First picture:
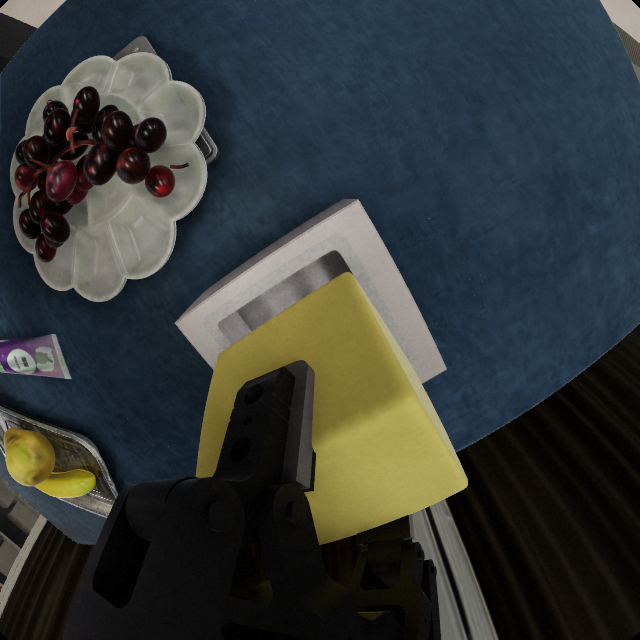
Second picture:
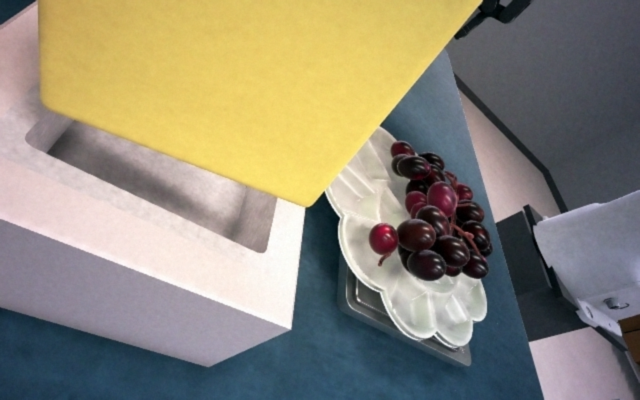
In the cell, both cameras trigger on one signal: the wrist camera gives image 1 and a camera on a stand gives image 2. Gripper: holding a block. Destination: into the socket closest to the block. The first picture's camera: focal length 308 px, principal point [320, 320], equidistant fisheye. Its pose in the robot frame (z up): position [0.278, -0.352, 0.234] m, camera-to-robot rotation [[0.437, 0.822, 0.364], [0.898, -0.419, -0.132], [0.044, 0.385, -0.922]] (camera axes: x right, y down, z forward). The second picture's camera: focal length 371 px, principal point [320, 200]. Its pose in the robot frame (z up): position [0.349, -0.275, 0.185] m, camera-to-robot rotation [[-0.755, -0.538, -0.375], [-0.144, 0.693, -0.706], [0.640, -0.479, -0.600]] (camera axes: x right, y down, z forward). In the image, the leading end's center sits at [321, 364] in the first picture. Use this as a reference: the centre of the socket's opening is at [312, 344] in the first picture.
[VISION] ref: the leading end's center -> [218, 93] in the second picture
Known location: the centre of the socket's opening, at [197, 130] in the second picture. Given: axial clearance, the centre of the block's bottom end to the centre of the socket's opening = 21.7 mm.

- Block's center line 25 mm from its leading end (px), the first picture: [329, 403]
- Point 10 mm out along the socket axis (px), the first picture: [313, 353]
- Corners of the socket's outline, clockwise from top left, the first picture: [215, 324], [336, 246], [403, 360], [294, 418]
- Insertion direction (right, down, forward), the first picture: [-0.04, -0.38, 0.92]
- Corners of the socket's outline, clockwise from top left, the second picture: [135, 17], [291, 124], [266, 257], [19, 141]
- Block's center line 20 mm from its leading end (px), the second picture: [241, 41]
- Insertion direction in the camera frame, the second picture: [-0.64, 0.48, 0.60]
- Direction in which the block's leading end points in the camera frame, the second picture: [-0.50, 0.57, 0.65]
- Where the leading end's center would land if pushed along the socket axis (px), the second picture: [189, 133]
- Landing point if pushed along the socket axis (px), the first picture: [319, 343]
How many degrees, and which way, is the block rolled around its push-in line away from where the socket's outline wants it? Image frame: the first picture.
2° counterclockwise.
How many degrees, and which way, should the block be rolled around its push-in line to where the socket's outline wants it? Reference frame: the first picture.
2° clockwise.
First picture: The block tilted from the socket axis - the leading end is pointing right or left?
Left
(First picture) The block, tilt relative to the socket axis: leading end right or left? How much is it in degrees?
3° left
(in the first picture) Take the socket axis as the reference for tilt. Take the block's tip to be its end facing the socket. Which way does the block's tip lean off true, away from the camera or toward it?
Toward
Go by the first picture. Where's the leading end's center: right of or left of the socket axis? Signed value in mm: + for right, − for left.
4
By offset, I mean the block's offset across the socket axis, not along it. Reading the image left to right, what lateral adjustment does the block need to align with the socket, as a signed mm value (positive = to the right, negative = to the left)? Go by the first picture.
-4 mm
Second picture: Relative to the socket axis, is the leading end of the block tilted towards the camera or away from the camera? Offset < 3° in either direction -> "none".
none
